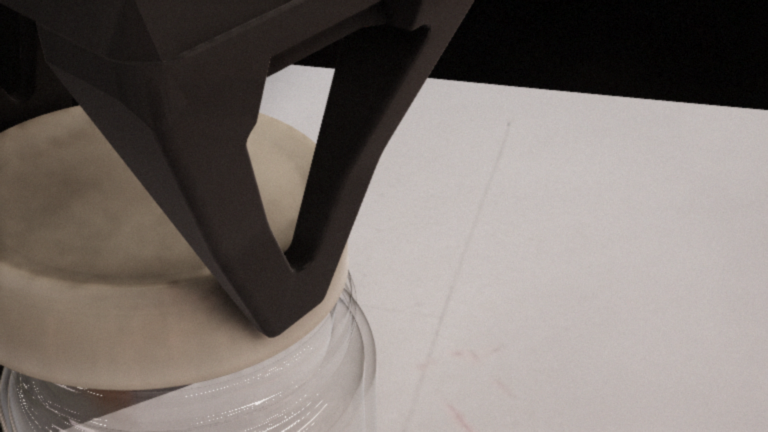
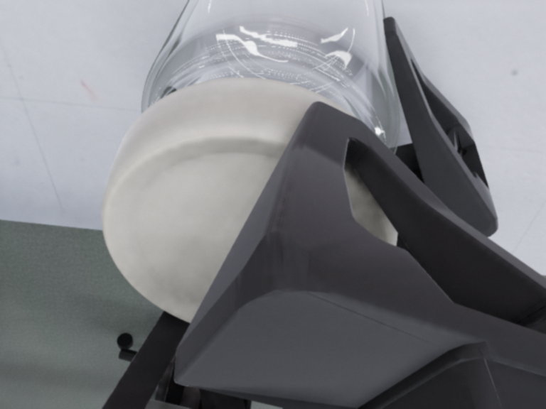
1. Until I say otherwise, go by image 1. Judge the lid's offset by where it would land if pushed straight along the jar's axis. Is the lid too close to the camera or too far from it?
Too far

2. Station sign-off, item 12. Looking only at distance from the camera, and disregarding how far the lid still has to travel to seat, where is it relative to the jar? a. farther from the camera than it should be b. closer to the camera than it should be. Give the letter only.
a

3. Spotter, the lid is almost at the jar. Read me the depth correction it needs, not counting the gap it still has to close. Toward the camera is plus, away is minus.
+4.6 mm

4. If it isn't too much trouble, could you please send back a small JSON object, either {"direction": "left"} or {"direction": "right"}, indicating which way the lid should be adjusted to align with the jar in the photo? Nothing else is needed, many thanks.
{"direction": "right"}

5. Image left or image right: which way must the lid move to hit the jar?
Image right

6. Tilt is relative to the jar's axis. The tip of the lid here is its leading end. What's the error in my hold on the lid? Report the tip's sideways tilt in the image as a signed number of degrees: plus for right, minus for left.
-4°

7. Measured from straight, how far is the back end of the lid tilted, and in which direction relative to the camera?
3°, toward the camera

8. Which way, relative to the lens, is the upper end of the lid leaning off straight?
Toward the lens

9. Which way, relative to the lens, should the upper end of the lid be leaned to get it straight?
Away from the lens
